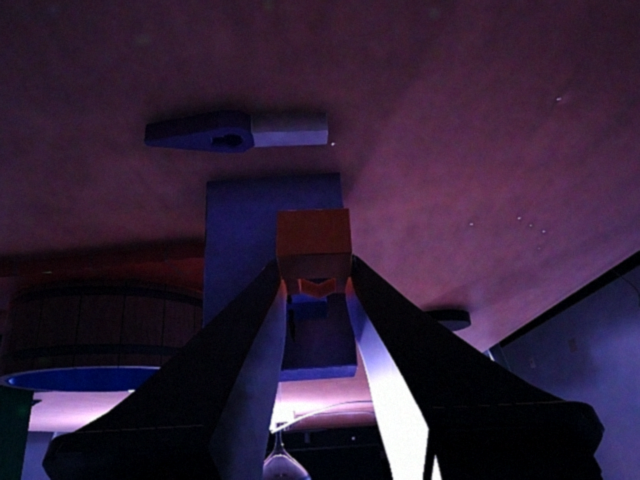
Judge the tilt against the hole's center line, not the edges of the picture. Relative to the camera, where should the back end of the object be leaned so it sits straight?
Toward the camera
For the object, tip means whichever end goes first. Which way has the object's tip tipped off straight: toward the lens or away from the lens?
Toward the lens, by 8°.
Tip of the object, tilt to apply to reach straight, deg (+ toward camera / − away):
-8°
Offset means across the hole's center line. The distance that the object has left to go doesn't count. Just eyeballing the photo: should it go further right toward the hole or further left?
It should go further left.
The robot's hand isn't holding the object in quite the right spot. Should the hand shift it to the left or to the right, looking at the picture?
It should shift it to the left.
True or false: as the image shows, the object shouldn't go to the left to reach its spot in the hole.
False
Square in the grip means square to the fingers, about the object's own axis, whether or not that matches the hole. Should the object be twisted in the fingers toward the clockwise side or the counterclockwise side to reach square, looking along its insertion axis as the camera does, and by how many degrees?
the counterclockwise side, 2 degrees
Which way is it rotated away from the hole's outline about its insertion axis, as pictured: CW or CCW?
CW
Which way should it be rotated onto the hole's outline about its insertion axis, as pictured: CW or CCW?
CCW
